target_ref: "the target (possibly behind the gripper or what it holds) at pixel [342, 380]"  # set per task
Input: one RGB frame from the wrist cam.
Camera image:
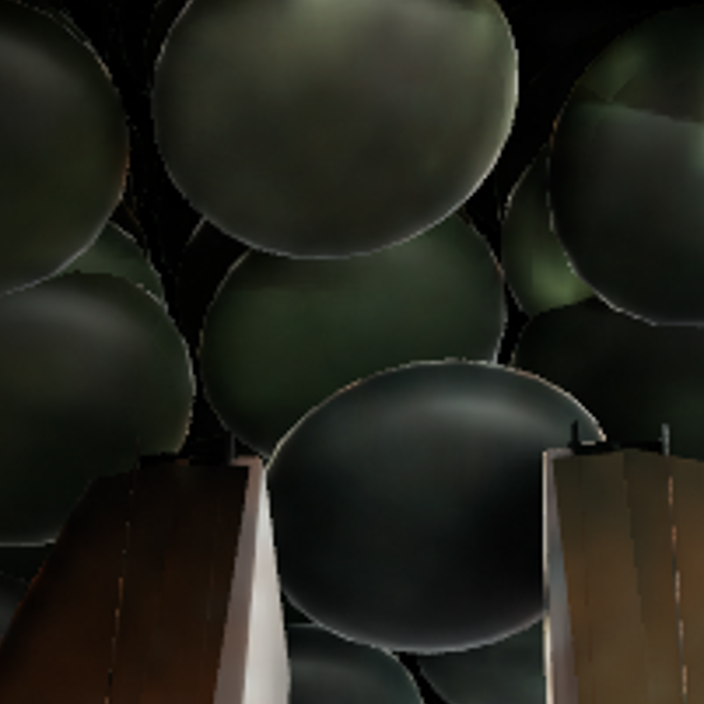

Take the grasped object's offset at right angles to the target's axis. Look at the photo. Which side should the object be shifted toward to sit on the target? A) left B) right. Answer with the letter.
A
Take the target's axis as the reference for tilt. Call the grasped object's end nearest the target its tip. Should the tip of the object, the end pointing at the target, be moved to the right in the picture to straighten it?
No
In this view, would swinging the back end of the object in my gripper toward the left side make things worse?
Yes
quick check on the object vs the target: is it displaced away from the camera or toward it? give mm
toward the camera, 3 mm
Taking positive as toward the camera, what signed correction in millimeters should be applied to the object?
-3 mm
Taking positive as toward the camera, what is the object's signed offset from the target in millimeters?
+3 mm
